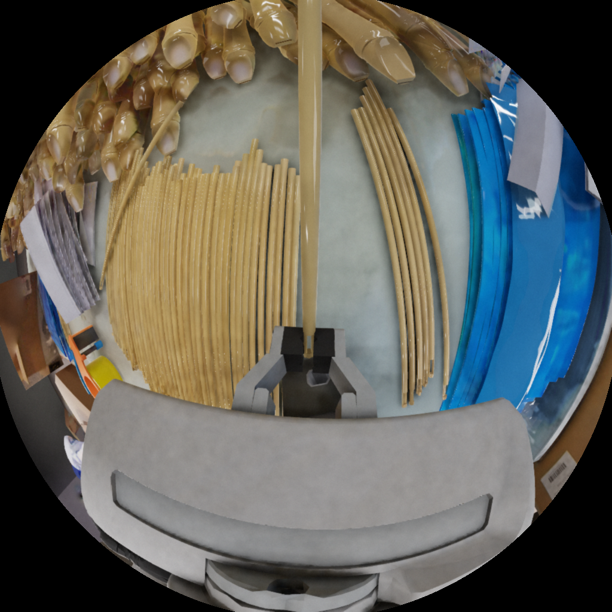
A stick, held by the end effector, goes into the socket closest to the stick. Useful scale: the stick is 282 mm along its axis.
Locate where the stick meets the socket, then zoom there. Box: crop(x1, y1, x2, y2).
crop(250, 320, 350, 420)
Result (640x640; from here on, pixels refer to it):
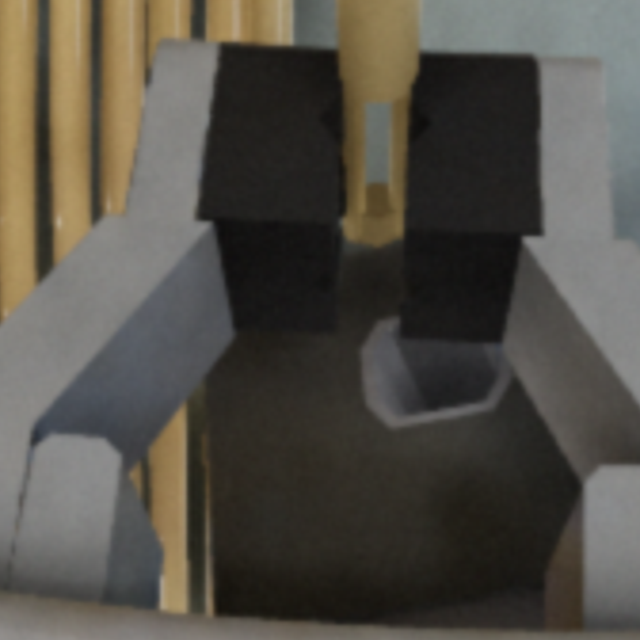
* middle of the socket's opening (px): [435, 363]
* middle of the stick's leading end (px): [376, 228]
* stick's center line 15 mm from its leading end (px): [377, 127]
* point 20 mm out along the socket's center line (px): [389, 261]
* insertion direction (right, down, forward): [0.23, 0.68, 0.69]
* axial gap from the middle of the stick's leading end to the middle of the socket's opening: 15.4 mm
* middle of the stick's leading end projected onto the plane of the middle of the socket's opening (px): [412, 308]

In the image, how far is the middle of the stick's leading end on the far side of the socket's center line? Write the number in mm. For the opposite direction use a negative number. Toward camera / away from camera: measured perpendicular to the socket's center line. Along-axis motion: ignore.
6.5

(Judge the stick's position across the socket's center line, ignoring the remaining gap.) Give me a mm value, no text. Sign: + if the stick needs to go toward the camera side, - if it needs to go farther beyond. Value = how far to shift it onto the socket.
6.5

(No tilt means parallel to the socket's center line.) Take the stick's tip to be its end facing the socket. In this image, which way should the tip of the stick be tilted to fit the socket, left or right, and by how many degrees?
Right, 13 degrees

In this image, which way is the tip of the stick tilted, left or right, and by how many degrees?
Left, 13 degrees
